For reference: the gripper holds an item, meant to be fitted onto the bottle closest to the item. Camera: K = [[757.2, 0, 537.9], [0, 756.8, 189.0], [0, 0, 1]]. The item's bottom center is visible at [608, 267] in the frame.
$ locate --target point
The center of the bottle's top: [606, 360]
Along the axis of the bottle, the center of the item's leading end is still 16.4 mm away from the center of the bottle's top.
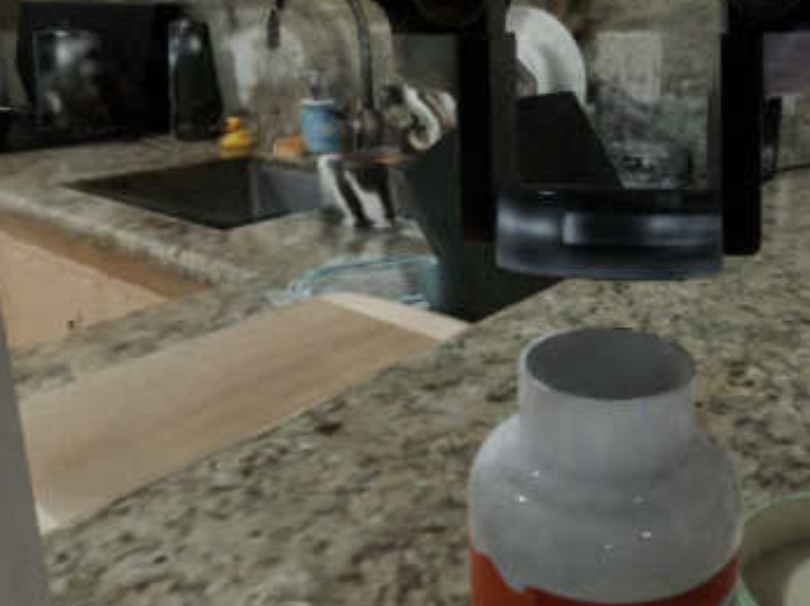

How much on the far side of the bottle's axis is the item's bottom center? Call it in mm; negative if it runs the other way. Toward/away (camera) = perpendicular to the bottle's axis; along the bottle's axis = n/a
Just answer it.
4

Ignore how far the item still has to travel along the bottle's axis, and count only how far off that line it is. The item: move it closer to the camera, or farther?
Closer

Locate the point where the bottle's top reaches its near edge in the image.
[605, 404]

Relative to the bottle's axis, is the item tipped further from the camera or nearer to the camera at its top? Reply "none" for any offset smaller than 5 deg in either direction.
further

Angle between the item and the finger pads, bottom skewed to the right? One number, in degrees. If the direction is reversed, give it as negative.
0

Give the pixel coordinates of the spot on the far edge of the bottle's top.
[607, 325]

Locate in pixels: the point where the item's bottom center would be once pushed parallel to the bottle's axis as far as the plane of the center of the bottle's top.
[607, 352]

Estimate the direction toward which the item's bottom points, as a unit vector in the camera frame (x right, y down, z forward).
[-0.02, 1.00, 0.01]

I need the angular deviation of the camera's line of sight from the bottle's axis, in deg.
65

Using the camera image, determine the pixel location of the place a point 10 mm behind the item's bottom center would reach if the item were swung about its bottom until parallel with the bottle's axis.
[609, 212]
